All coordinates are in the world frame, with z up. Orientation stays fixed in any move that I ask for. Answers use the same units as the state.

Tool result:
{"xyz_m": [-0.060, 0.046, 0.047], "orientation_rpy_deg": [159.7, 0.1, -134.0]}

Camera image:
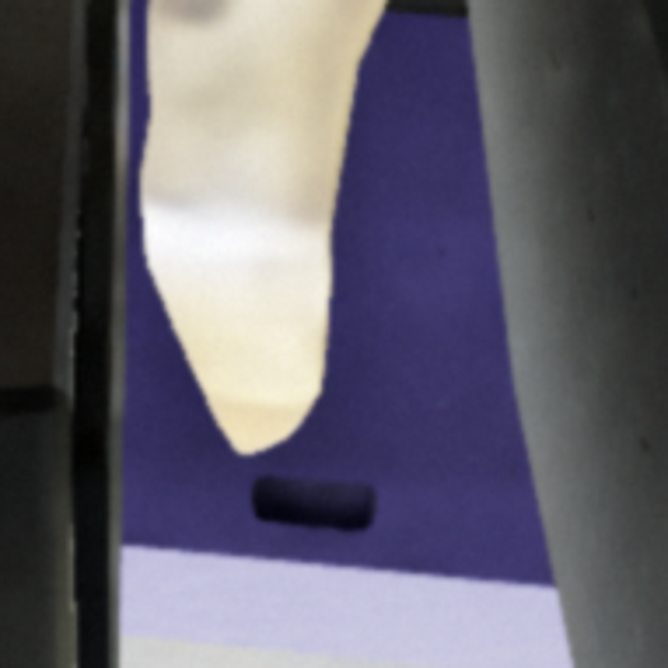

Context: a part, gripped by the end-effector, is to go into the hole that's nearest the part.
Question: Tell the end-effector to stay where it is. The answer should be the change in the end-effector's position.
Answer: [0.000, 0.000, 0.000]
